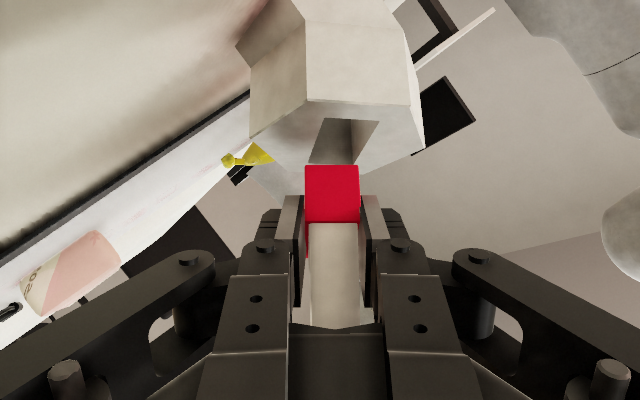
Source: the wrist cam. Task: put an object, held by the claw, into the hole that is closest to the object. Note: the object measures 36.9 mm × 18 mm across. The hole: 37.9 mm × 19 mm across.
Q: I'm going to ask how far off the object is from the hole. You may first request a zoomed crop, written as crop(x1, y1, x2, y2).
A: crop(220, 90, 510, 380)
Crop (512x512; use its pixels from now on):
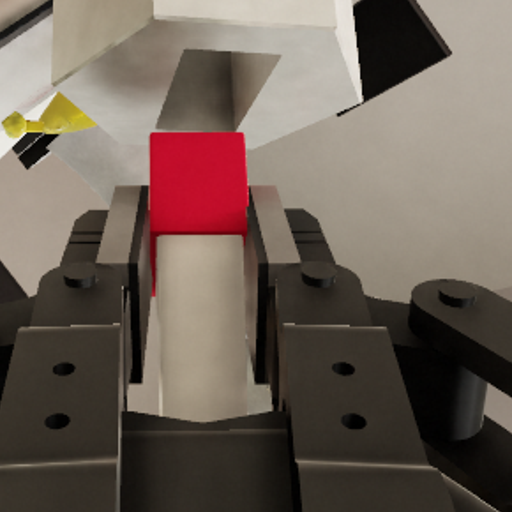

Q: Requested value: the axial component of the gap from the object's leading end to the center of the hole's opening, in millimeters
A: 16 mm

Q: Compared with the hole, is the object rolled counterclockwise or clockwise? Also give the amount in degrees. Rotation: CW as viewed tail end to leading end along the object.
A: counterclockwise, 8°

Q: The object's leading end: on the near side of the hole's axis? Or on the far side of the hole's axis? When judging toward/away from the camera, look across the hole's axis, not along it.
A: far side

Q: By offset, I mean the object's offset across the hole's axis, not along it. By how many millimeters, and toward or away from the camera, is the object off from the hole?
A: 4 mm away from the camera.

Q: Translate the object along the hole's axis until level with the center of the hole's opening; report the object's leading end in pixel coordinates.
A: [189, 104]

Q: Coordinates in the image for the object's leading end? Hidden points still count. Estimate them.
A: [192, 174]

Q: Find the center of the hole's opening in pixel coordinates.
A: [212, 95]

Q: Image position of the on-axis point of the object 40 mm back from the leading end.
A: [198, 366]

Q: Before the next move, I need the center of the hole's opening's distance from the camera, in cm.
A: 17.1 cm

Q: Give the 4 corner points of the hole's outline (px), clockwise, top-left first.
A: [184, 48], [282, 54], [234, 132], [154, 129]

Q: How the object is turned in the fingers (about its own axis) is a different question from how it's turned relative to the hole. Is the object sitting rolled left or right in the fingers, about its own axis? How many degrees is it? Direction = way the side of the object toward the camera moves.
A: right, 3°

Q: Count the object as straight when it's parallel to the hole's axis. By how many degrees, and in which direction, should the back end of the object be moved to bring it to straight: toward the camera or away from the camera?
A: 7°, away from the camera

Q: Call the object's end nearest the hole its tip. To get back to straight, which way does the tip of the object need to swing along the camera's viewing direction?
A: Toward the camera

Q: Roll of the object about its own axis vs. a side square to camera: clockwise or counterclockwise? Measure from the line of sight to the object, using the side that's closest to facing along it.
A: clockwise

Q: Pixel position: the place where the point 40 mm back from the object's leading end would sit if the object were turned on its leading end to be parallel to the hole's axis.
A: [199, 370]
